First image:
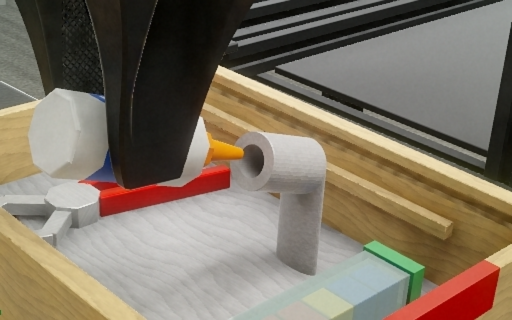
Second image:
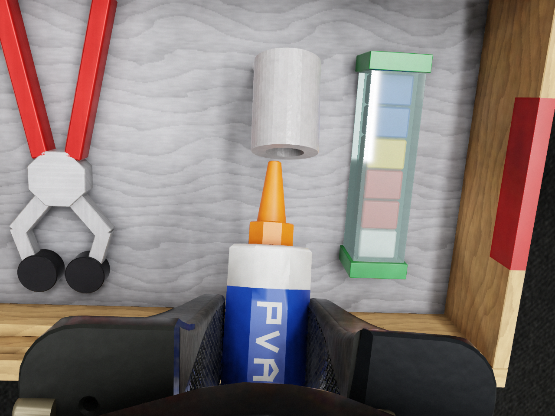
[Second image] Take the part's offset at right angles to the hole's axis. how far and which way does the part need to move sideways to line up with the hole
3.0 mm right

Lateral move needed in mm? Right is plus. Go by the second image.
3.0 mm

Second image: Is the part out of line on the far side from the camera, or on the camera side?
On the camera side, 1.6 mm.
